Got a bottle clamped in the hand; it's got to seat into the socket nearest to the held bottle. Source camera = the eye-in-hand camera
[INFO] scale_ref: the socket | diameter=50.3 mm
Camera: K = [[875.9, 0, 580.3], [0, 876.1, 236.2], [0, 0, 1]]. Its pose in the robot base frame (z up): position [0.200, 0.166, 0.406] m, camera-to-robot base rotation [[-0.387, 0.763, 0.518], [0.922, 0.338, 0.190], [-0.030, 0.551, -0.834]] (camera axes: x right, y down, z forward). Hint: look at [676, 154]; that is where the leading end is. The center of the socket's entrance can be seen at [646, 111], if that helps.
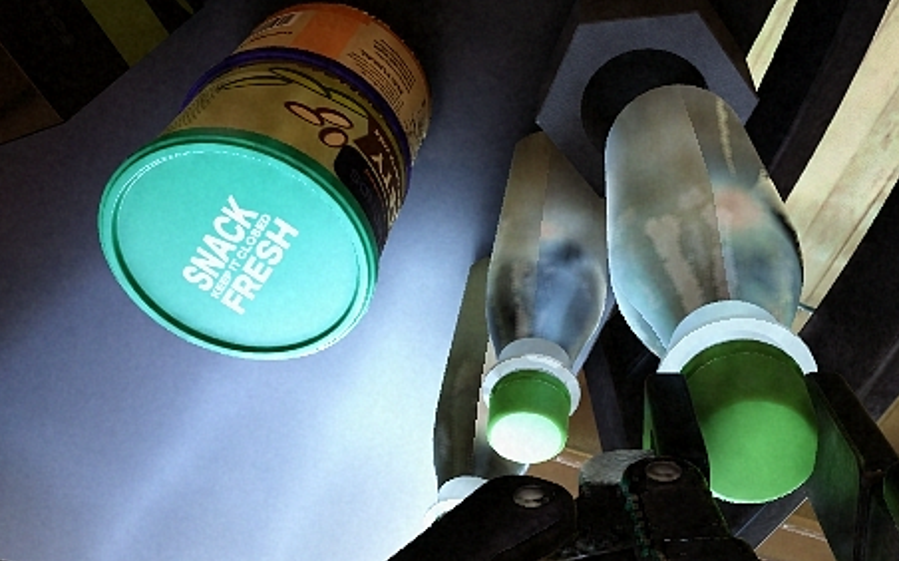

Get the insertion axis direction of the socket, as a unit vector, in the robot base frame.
[0.00, 0.00, -1.00]
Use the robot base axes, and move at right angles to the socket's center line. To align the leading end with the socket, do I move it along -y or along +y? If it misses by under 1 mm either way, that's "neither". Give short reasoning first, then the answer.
Move right ≈ -9.1 mm, along [-0.51, 0.86, 0.00]
Move to the far side ≈ 0.8 mm, along [0.86, 0.51, 0.00]
y: -9.1 × 0.86 + 0.8 × 0.51 = -7.4 mm
=> -y
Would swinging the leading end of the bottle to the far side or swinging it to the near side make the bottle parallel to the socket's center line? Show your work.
Leading end at [676, 154]
50 mm back along its center line: [690, 209]
If it were straight, that would be at [686, 233]
The difference has a component of 22.5 px to the near side
At about 2.85 px/mm, that's 22.5 / 2.85 = 7.9 mm
Its back end leans asin(7.9 / 50) = 9° that way, so its leading end points to the far side
=> Near side
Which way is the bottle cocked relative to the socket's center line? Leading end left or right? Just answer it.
Left
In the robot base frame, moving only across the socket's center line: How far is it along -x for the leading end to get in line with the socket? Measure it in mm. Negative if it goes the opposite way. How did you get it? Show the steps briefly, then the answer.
Move right ≈ -9.1 mm, along [-0.51, 0.86, 0.00]
Move to the far side ≈ 0.8 mm, along [0.86, 0.51, 0.00]
x: -9.1 × -0.51 + 0.8 × 0.86 = 5.3 mm
=> -5.3
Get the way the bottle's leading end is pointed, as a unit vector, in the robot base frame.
[0.15, 0.05, -0.99]
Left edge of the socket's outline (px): [581, 118]
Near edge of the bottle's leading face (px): [669, 84]
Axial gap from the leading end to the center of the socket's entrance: 38.3 mm
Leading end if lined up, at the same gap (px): [649, 158]
